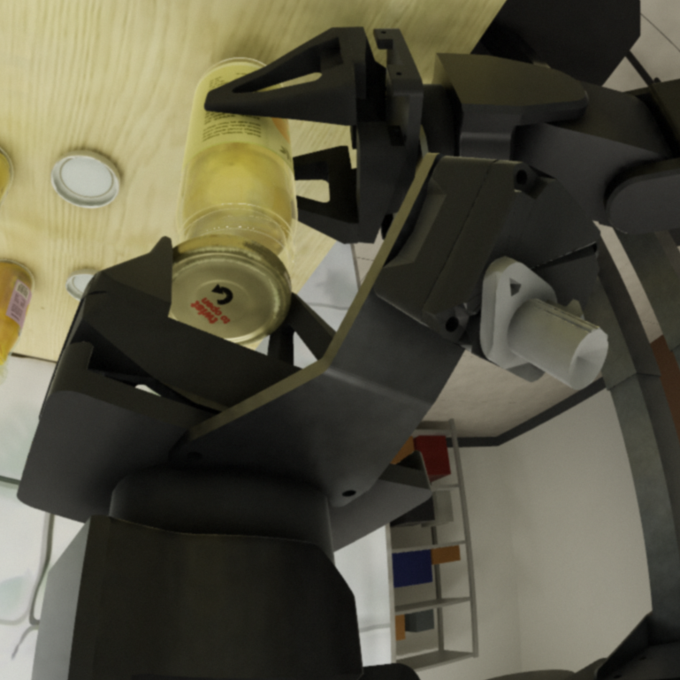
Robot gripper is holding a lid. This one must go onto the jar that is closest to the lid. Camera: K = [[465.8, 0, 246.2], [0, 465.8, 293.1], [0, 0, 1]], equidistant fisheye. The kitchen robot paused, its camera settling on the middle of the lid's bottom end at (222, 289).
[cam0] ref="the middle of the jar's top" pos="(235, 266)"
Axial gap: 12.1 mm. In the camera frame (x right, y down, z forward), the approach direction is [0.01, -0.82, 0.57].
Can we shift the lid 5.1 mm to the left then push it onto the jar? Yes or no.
No. That move goes the wrong way. Swing the lid's rear end 13° further from the camera, pivoting on its leading end. Move the lid 5.1 mm to the right. Then slide it straight on.
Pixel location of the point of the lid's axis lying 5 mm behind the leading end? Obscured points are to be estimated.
(221, 298)
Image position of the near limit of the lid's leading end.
(223, 232)
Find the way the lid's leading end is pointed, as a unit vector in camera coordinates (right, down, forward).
[0.01, -0.68, 0.74]
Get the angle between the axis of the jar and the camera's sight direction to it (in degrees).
52
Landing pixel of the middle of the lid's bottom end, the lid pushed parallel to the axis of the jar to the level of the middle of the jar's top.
(223, 266)
